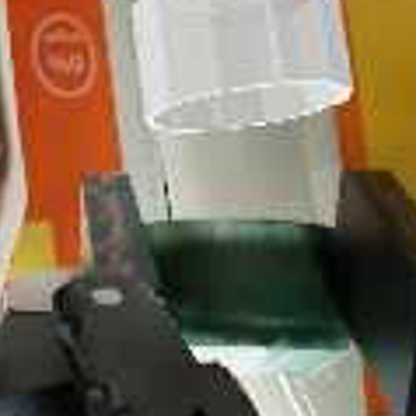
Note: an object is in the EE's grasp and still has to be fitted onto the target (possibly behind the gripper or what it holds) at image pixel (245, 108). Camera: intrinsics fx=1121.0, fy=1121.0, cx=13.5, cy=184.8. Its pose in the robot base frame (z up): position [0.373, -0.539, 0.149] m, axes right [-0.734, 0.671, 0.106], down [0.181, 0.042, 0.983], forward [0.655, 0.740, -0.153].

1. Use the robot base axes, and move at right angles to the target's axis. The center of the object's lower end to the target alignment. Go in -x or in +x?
-x
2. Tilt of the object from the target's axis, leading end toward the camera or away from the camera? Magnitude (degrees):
Away, 1.5°
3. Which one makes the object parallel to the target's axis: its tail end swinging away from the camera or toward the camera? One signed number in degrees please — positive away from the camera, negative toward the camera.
1.5
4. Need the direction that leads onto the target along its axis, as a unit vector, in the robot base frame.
[0.00, 0.00, -1.00]
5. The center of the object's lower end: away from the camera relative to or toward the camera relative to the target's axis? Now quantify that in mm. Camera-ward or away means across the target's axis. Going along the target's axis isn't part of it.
Hard to tell from this view: somewhere between 3.0 mm toward and 10.0 mm away. I'd look again from closer, or from another side.
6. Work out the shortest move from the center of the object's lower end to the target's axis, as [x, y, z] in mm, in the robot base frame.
[-7.2, 1.5, 0.0]
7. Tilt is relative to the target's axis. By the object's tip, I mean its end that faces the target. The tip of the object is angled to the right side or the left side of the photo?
It is angled to the right side.
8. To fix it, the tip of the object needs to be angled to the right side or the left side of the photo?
It needs to be angled to the left side.
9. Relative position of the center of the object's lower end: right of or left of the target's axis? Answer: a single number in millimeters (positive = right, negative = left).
-7.0
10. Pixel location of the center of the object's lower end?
x=218, y=232
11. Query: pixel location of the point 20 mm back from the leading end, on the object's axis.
x=220, y=356
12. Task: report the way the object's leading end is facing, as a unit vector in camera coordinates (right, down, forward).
[0.01, -0.99, 0.15]
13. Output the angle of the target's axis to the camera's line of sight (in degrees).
78.8°
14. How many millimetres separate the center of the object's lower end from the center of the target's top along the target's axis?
19.2 mm
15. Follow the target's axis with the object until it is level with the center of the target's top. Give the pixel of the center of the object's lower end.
x=203, y=117
